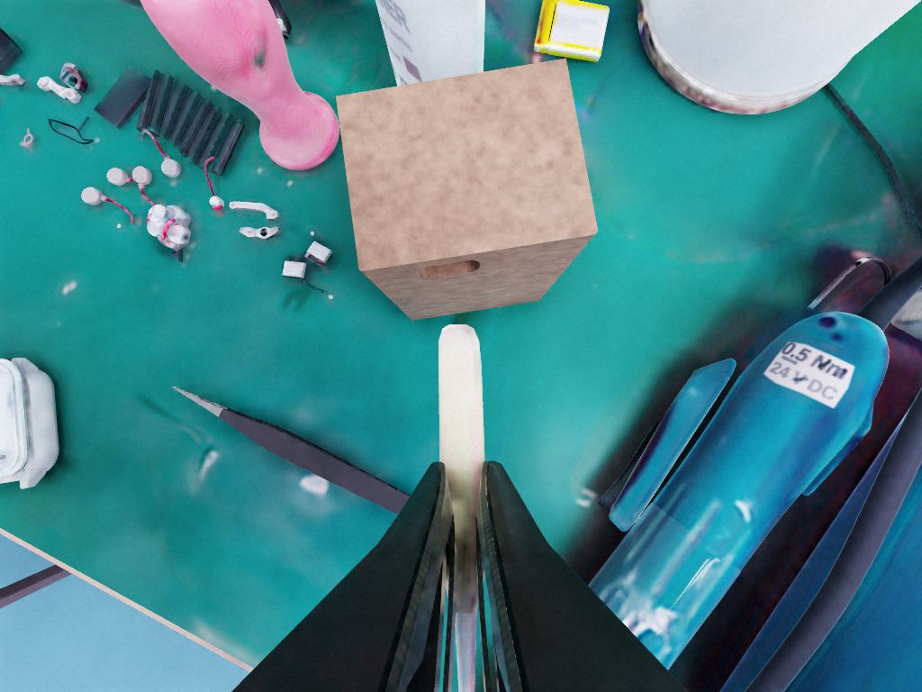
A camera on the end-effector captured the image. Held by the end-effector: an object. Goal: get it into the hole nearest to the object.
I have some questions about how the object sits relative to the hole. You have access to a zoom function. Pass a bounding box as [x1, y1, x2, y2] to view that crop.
[350, 240, 640, 530]
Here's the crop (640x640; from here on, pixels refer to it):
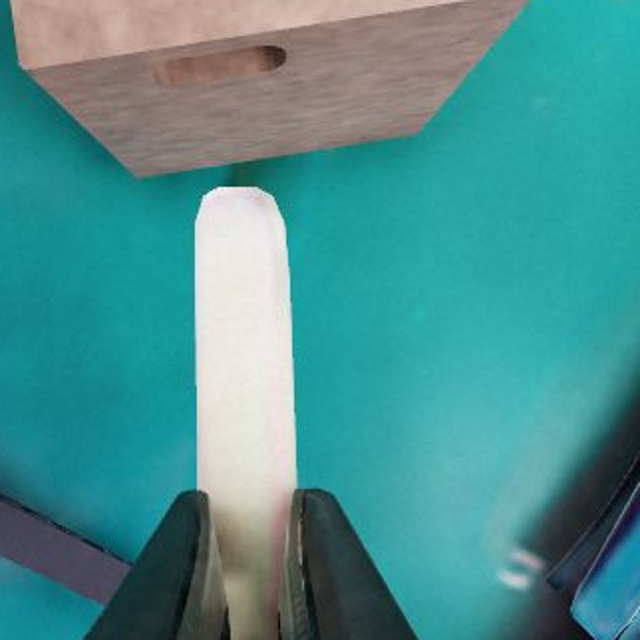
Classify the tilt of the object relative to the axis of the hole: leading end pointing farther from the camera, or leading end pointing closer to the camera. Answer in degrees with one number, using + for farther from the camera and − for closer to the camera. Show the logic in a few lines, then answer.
If it were straight, the object would be seen about 82° from end-on
It's seen about 83° from end-on
Its rear end leans 83 - 82 = 1° farther from the camera, so its leading end points closer to the camera
So: -1
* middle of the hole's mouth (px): (218, 66)
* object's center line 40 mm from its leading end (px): (244, 556)
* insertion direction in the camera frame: [-0.15, -0.99, 0.08]
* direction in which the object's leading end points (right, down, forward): [-0.02, -1.00, 0.07]
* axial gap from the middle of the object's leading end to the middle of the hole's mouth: 13.7 mm
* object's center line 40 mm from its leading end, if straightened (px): (294, 554)
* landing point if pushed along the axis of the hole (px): (219, 67)
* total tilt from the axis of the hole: 8 degrees
